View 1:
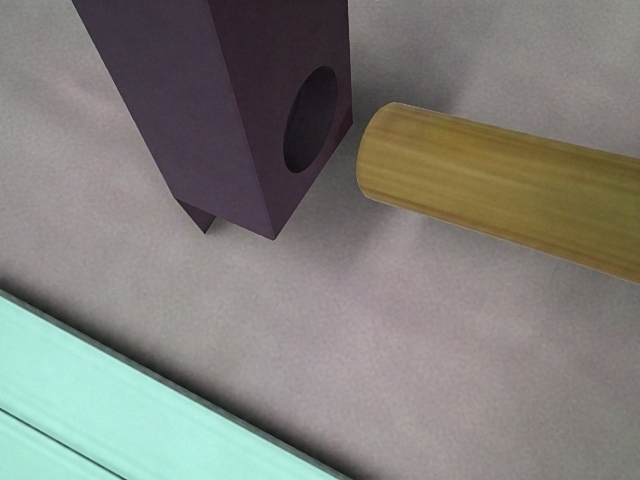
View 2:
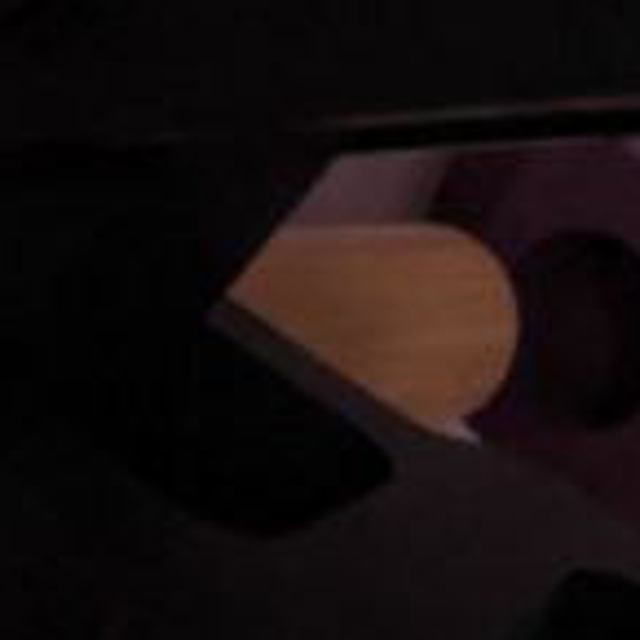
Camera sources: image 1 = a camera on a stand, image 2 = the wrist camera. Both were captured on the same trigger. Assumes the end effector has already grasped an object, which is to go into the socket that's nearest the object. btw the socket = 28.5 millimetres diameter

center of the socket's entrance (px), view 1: (312, 121)
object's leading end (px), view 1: (380, 150)
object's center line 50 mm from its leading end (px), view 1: (566, 201)
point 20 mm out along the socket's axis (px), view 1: (382, 145)
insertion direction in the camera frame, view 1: [-0.87, -0.37, 0.31]
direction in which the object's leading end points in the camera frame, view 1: [-0.80, -0.32, 0.51]
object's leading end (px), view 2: (430, 322)
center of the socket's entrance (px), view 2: (577, 329)
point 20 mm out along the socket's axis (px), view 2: (504, 330)
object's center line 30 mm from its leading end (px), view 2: (333, 337)
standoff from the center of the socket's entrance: 16 mm
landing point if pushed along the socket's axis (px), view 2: (491, 323)
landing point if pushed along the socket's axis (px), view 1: (329, 132)
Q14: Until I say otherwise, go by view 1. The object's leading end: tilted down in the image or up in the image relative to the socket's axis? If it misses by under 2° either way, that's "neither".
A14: down
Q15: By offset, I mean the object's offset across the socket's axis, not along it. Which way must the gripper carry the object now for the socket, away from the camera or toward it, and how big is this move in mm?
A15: Toward the camera, 15 mm.
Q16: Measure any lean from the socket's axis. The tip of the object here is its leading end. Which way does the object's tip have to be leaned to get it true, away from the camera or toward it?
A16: Toward
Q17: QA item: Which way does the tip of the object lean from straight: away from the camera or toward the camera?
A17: The tip leans 12° away from the camera.
